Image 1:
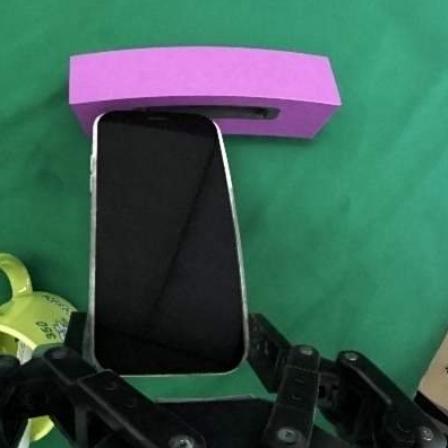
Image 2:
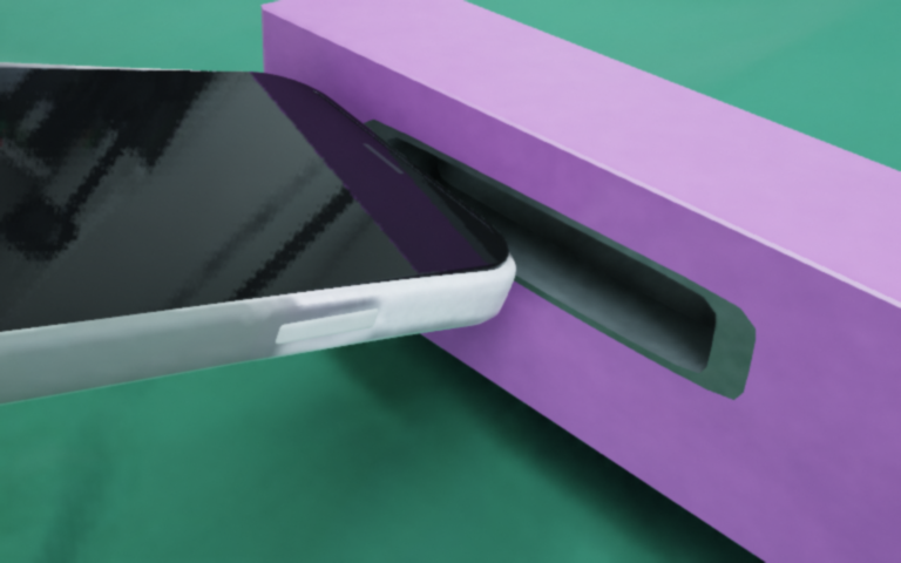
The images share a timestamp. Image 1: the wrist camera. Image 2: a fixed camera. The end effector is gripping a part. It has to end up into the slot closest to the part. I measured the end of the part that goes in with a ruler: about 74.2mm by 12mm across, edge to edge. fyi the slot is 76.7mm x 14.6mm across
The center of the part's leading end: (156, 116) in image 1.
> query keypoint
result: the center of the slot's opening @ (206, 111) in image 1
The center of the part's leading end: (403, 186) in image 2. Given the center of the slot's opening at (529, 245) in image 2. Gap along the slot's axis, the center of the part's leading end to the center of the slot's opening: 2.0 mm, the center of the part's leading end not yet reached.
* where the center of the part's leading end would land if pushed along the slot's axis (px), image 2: (411, 183)
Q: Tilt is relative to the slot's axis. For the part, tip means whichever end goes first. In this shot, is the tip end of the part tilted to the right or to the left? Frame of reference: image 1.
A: It's tilted to the left.
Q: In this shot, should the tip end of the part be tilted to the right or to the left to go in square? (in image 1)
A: It should be tilted to the right.
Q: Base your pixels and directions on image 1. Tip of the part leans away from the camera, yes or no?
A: Yes
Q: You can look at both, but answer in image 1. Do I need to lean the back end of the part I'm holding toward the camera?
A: No.
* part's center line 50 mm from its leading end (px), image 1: (161, 183)
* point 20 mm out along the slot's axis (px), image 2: (441, 282)
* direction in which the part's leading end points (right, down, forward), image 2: [0.70, -0.09, 0.71]
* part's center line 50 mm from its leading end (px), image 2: (169, 198)
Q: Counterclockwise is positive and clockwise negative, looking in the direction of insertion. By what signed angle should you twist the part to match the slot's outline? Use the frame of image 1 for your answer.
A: +9°
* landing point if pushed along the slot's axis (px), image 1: (156, 113)
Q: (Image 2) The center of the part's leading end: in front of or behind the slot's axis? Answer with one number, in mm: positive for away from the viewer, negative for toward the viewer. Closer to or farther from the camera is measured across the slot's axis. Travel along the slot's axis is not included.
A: 25.1
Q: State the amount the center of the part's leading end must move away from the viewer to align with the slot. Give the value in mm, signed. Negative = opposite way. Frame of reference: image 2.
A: -25.1
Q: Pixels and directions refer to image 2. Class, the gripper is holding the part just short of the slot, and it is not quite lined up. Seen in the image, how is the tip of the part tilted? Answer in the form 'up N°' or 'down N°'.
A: down 11°
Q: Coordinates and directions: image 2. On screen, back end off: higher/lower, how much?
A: Higher, 11°
